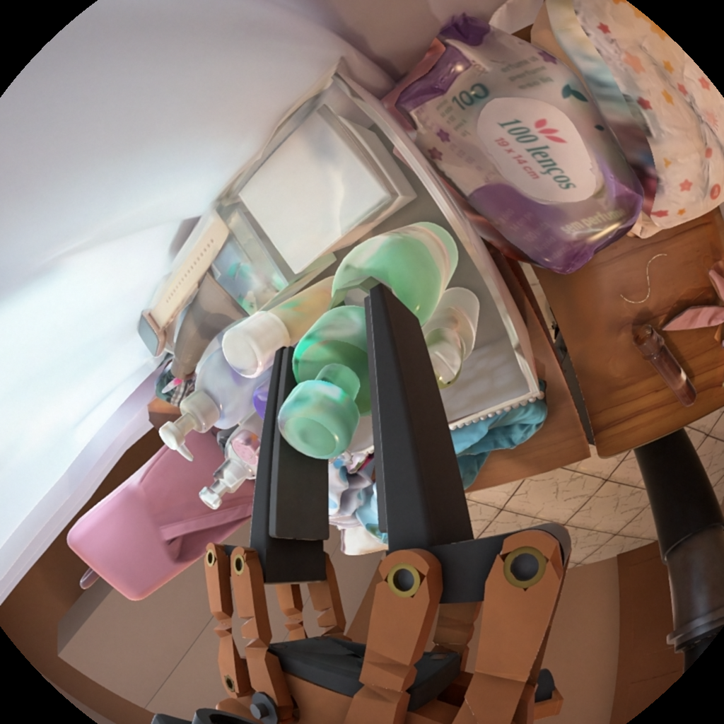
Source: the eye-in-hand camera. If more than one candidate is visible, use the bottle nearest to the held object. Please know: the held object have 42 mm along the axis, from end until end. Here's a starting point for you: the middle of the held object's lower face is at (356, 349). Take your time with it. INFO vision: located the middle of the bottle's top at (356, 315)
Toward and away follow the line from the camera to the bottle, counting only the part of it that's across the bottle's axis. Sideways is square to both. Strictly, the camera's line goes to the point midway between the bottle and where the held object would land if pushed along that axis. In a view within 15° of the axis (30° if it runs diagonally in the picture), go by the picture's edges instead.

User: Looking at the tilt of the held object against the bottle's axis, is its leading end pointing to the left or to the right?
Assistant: left
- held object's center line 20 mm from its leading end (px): (337, 384)
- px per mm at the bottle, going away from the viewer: 2.0
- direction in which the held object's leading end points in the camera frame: [0.26, -0.54, 0.80]
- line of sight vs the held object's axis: 35.0°
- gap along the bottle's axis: 0.0250 m
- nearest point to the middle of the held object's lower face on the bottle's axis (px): (329, 341)
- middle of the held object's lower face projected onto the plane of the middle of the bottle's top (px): (379, 322)
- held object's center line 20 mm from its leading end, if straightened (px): (329, 380)
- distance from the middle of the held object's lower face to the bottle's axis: 0.0105 m
